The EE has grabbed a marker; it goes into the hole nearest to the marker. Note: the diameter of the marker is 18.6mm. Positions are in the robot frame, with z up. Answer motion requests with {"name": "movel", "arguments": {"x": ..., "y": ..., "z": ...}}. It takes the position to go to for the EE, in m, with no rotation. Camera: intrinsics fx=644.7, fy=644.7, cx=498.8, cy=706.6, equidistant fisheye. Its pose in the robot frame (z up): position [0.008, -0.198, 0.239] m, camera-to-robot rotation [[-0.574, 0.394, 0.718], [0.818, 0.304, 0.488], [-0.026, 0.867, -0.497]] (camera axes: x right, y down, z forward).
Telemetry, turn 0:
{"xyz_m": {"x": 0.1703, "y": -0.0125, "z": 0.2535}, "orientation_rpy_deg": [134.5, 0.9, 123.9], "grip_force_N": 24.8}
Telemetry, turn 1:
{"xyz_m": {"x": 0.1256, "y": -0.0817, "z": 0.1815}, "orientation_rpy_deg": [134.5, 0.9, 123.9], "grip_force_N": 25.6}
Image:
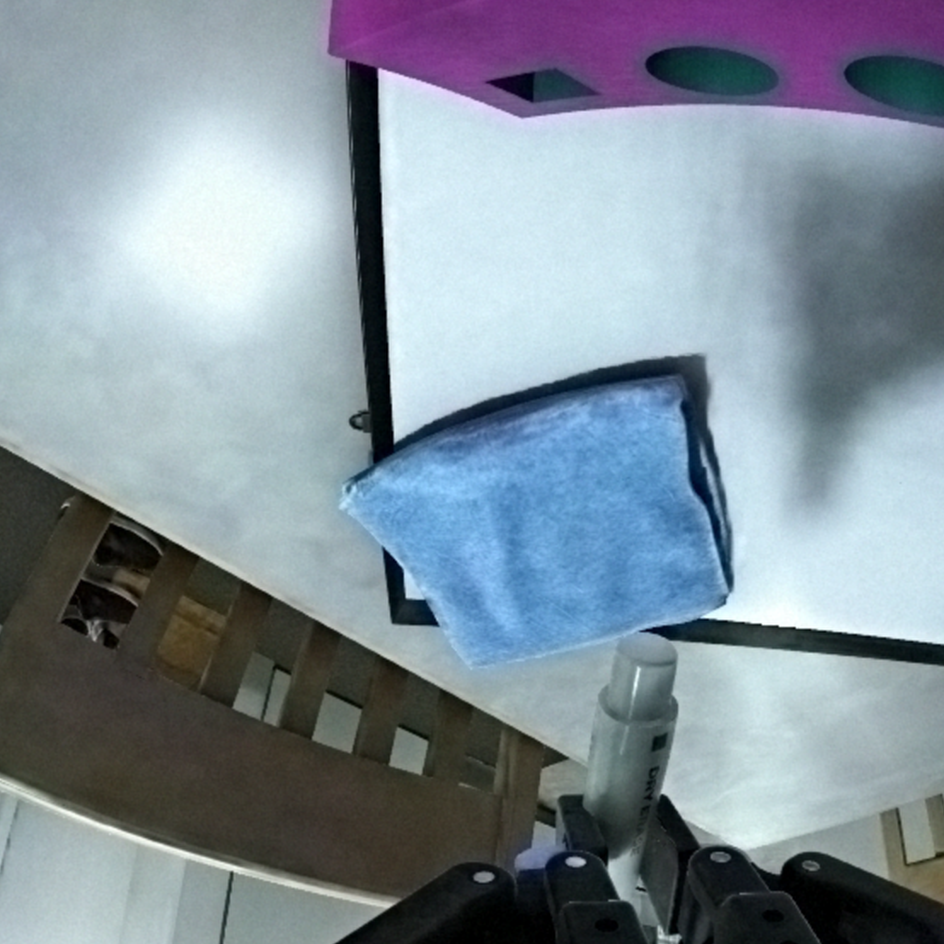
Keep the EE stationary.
{"name": "movel", "arguments": {"x": 0.1256, "y": -0.0817, "z": 0.1815}}
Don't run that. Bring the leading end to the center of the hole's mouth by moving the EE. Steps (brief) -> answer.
Now at {"x": 0.1256, "y": -0.0817, "z": 0.1815}
Move by {"x": -0.0853, "y": -0.0552, "z": -0.0496}
x: 0.1256 - 0.0853 = 0.0403
y: -0.0817 - 0.0552 = -0.1369
z: 0.1815 - 0.0496 = 0.1319
Answer: {"name": "movel", "arguments": {"x": 0.0403, "y": -0.1369, "z": 0.1319}}
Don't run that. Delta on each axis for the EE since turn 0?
{"x": -0.0447, "y": -0.0692, "z": -0.0720}
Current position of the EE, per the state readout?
{"x": 0.1256, "y": -0.0817, "z": 0.1815}
